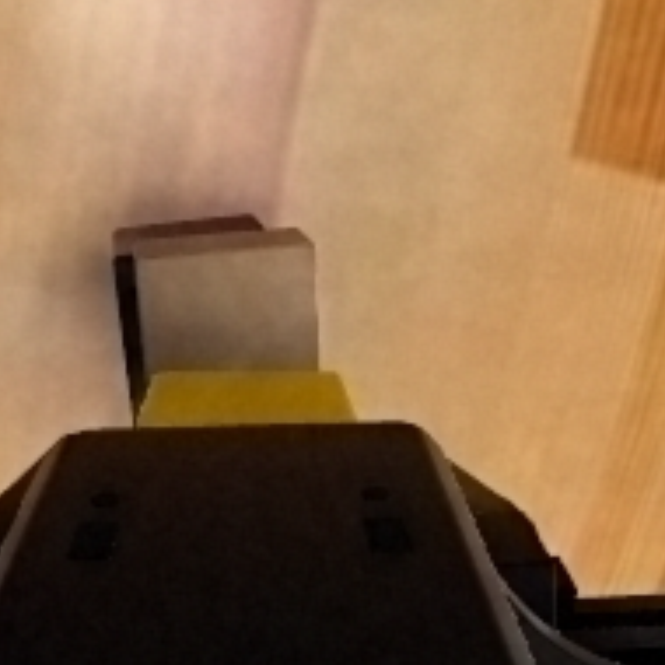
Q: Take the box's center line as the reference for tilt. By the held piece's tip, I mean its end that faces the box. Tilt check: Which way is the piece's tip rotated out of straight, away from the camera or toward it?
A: The tip is rotated 7° away from the camera.
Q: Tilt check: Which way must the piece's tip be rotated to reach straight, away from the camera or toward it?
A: The tip must be rotated 7° toward the camera.
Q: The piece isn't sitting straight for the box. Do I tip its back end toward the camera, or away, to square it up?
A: Away
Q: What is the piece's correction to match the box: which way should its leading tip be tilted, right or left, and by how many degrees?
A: Left, 5 degrees
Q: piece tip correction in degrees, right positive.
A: -5
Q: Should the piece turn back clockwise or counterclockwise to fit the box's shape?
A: counterclockwise
